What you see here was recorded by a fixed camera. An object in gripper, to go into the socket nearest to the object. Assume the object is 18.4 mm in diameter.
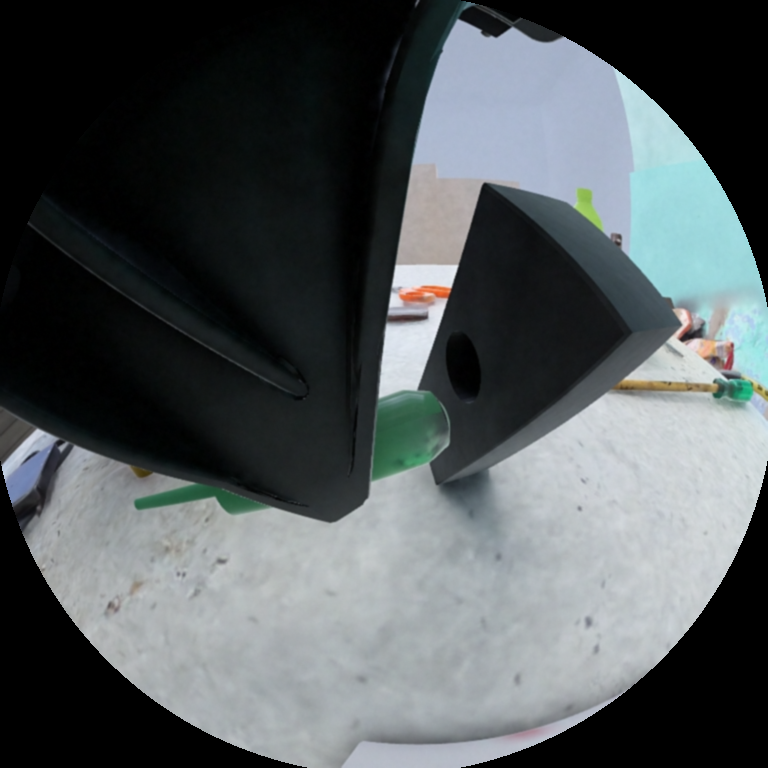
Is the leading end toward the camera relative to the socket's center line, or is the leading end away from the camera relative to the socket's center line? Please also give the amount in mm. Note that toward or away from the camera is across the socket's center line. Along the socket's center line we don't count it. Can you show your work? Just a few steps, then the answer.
Leading end at [444, 415], socket at [461, 367]
Gap along the axis ≈ 9.5 mm
Pushed straight in, it lands at [478, 407]
Its miss has a component of 8.3 px toward the camera
Scale that way ≈ 1.74 px/mm
Offset = 8.3 / 1.74 = 4.8 mm
=> Toward, 4.8 mm
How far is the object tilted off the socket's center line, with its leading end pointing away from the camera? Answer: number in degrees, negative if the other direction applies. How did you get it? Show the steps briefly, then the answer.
If it were straight, the object would be seen about 69° from end-on
It's seen about 75° from end-on
Its rear end leans 75 - 69 = 6° away from the camera, so its leading end points toward the camera
=> -6
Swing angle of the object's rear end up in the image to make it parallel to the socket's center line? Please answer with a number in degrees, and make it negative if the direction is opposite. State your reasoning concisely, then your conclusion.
Leading end at [444, 415]
50 mm back along its center line: [253, 477]
If it were straight, that would be at [239, 455]
The difference has a component of 26.5 px down in the image
At about 4.09 px/mm, that's 26.5 / 4.09 = 6.5 mm
Its rear end leans asin(6.5 / 50) = 7° that way, so its leading end points up in the image
=> 7
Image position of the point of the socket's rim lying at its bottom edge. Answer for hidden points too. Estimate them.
[469, 403]
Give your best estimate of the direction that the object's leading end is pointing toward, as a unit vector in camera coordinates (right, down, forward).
[0.95, -0.31, 0.09]
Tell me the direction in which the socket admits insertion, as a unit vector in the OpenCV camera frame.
[0.97, -0.18, 0.17]
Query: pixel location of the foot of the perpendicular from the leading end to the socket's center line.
[429, 373]
